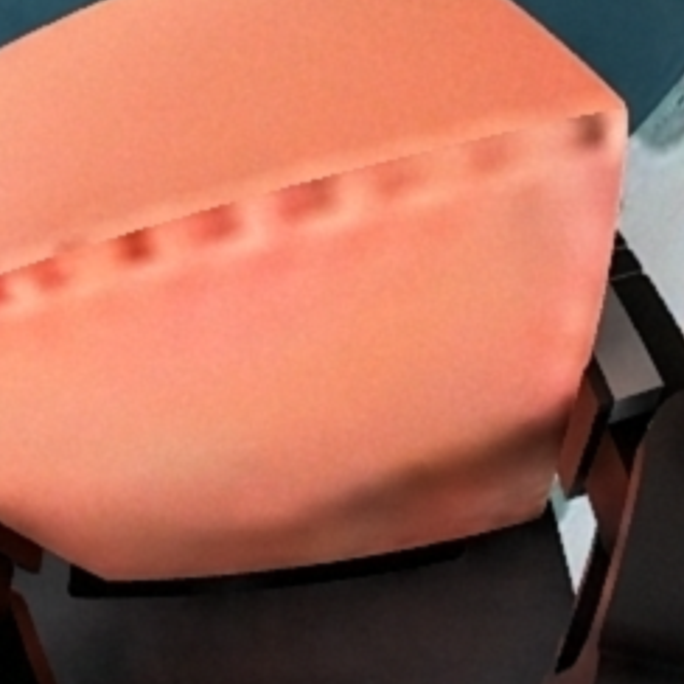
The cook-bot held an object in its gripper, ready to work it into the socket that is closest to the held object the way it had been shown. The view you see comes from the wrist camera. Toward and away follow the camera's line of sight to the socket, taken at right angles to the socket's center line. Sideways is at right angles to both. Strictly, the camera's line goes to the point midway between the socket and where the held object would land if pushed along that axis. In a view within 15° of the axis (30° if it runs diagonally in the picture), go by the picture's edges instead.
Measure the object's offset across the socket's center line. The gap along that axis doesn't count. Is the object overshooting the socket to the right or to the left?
right
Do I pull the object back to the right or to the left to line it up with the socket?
left
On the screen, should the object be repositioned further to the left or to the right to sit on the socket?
It should be repositioned further to the left.
